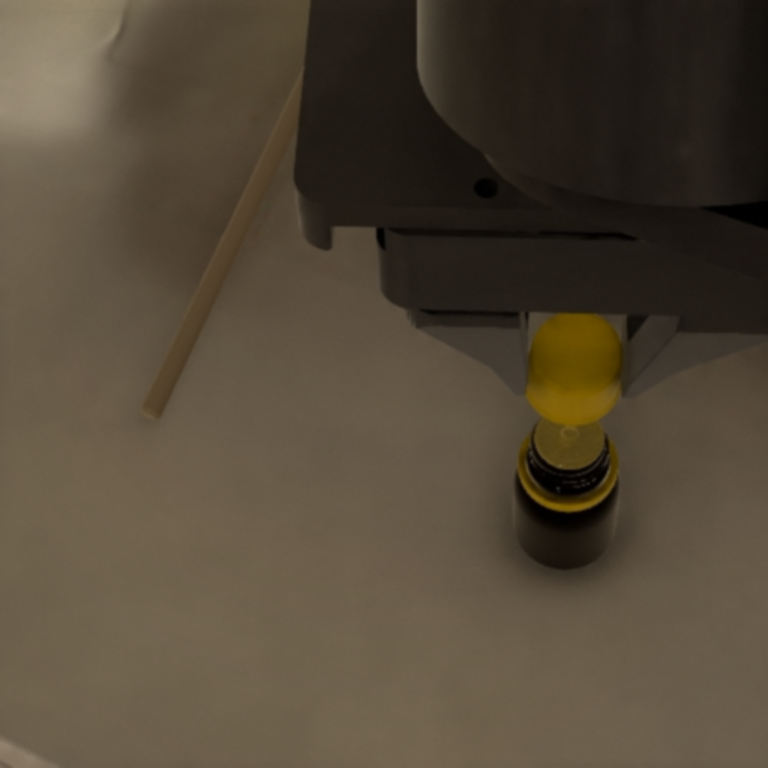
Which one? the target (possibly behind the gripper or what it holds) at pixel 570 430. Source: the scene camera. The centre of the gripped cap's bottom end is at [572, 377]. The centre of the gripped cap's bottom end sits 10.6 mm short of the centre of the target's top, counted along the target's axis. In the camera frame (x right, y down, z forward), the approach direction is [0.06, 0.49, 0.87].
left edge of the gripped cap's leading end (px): [522, 374]
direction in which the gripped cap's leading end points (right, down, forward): [0.05, 0.28, 0.96]
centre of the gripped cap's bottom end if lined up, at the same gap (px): [571, 407]
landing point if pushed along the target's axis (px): [570, 401]
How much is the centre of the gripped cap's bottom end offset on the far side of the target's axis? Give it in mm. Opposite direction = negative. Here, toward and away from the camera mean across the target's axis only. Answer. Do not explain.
7.4
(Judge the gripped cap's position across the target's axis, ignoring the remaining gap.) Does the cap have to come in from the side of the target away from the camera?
Yes
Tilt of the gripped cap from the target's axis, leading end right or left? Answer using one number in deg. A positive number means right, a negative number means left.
-2
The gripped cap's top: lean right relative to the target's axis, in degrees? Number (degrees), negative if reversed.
2
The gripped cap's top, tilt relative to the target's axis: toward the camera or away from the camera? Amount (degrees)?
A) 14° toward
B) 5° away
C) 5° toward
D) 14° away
A
